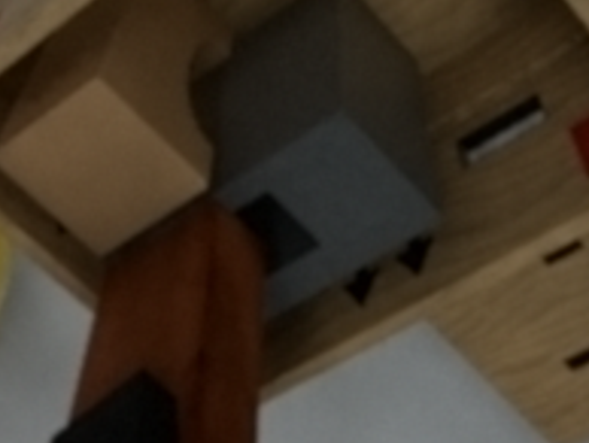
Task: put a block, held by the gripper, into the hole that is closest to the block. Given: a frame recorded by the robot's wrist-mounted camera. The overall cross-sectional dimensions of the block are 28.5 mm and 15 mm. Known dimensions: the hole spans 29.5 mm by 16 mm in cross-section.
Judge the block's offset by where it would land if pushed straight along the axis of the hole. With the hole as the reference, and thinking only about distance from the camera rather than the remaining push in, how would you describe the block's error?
Further from the camera than the target

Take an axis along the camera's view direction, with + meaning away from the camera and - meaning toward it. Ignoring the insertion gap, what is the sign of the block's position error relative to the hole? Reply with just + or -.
+

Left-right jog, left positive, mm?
-9.5 mm
